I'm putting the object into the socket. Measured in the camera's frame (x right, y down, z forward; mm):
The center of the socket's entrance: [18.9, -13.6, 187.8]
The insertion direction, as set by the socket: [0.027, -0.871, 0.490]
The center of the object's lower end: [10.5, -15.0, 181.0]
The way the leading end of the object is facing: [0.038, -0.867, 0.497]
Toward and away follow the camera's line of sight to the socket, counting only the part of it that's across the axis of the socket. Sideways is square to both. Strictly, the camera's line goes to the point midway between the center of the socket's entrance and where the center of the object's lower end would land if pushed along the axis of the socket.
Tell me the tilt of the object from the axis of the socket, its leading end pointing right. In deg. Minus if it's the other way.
+1
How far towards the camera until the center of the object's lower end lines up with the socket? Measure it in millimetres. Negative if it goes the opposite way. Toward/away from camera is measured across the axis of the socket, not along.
-7.3
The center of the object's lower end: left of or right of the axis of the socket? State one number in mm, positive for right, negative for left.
-7.8
